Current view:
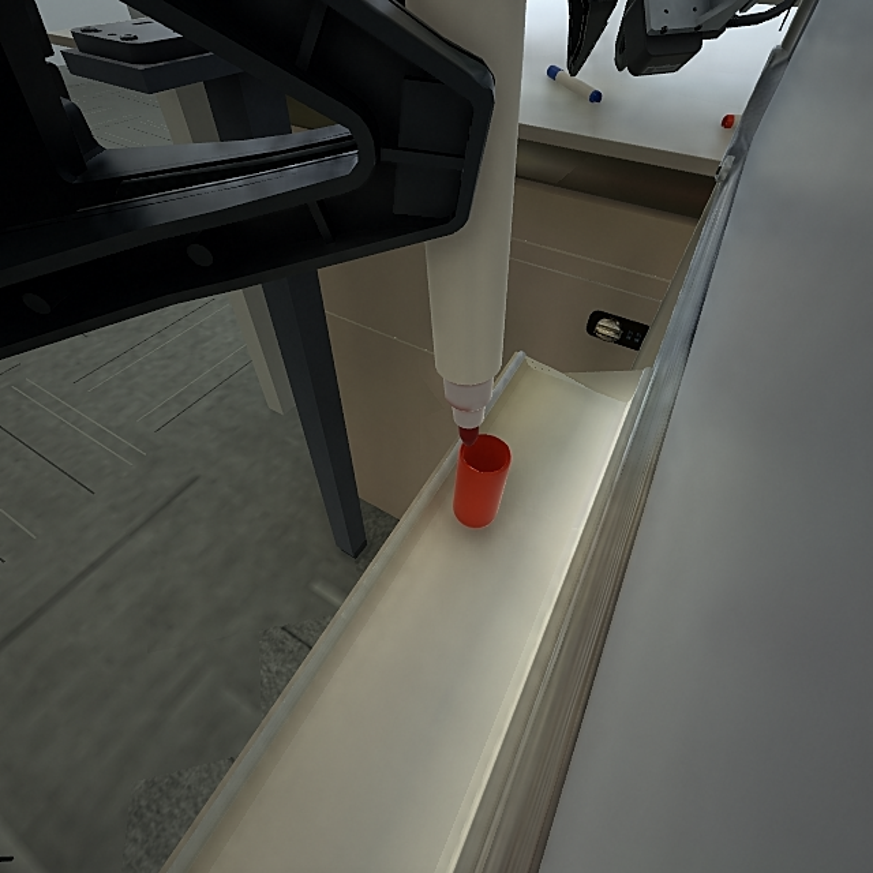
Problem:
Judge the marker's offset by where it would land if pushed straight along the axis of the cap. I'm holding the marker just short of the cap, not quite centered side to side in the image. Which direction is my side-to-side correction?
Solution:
Rightward.

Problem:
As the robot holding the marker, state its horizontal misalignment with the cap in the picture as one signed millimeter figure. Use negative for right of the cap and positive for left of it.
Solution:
+3.5 mm

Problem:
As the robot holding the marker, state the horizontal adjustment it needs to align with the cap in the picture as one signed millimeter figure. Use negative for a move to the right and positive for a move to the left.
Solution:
-3.5 mm

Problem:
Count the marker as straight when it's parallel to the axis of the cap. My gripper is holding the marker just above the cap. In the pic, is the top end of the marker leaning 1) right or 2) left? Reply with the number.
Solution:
2

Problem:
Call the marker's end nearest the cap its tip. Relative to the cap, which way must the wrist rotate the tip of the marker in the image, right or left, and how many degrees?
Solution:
Left, 4.4 degrees

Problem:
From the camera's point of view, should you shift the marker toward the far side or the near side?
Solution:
The far side

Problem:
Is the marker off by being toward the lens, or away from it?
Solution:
Toward the lens, 0.8 mm.
